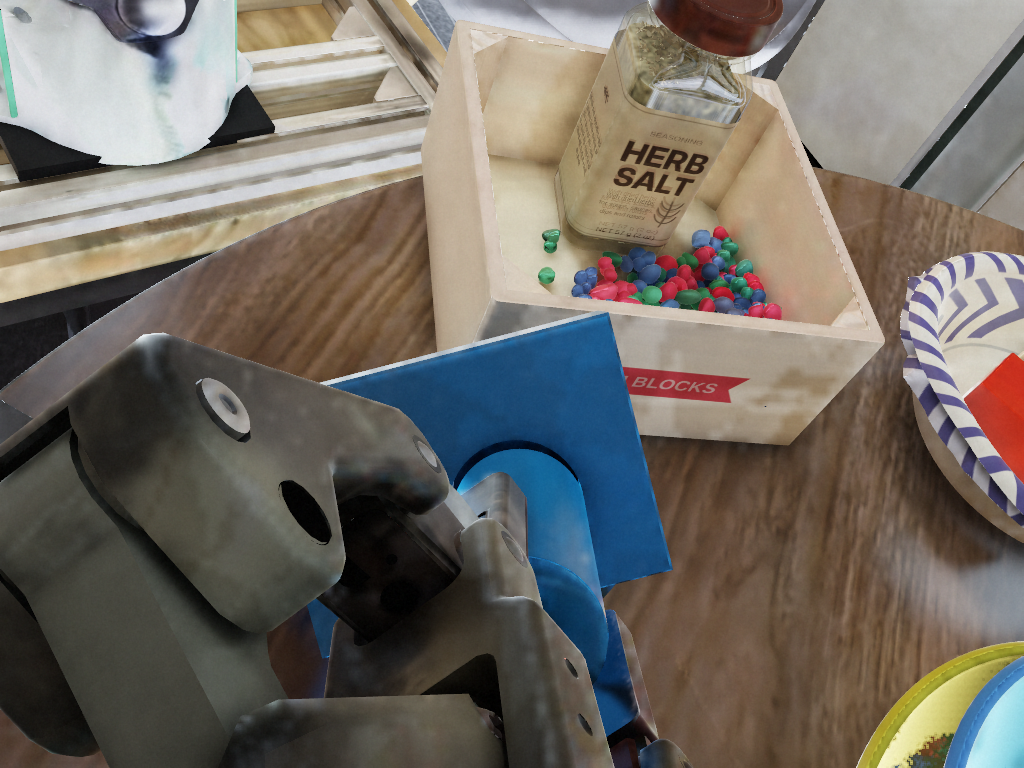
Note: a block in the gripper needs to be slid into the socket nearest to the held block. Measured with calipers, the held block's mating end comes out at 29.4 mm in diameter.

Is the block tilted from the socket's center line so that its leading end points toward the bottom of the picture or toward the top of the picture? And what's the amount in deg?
Up, 8°
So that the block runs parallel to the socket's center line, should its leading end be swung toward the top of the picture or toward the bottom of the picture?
Down
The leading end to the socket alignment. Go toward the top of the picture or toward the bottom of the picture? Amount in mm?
Down, 0.1 mm
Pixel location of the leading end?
[519, 511]
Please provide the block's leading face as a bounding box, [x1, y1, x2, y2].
[454, 448, 584, 572]
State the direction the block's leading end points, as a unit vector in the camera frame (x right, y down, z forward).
[0.01, -0.22, 0.97]
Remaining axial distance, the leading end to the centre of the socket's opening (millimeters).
Hard to tell when looking along the axis: probably 0 to 21 mm. A side view would settle it.
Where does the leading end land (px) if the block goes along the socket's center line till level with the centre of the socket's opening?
[519, 506]
